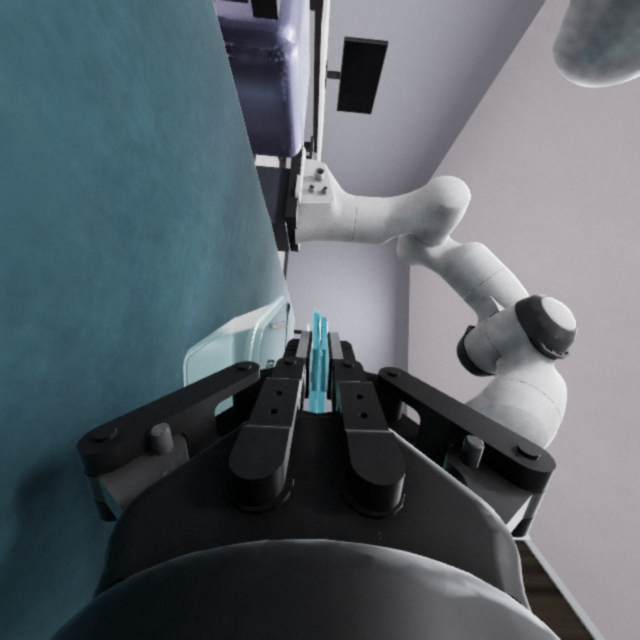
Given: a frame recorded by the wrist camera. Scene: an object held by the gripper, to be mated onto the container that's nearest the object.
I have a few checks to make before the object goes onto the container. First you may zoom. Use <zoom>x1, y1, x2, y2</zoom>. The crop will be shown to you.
<zoom>110, 220, 500, 610</zoom>
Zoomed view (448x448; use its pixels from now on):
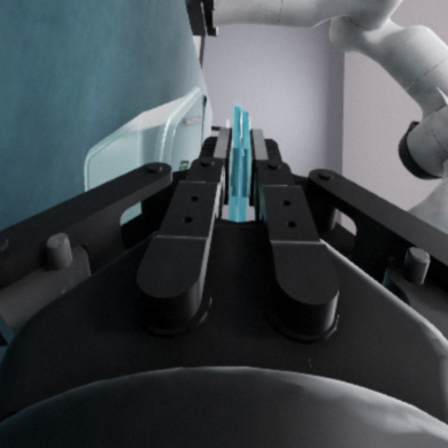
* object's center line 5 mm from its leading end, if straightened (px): (236, 182)
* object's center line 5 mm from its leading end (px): (236, 182)
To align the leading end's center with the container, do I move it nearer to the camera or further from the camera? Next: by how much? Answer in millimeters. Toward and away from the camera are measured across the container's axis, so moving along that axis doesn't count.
Hard to tell from this view: probably between 12 mm nearer and 14 mm further. A closer look or another angle would help.
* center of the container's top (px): (189, 179)
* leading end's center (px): (229, 182)
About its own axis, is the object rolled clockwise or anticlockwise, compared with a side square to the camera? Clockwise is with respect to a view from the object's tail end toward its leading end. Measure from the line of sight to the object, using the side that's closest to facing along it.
anticlockwise
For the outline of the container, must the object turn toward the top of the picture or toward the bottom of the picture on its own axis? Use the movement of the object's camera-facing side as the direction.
down
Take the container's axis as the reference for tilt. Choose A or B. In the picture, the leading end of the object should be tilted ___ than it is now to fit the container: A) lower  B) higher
B
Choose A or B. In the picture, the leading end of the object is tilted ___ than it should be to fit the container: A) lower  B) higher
A
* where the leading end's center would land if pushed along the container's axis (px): (190, 179)
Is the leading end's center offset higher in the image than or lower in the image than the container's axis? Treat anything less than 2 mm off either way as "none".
none
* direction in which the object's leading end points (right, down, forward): [-1.00, -0.04, -0.03]
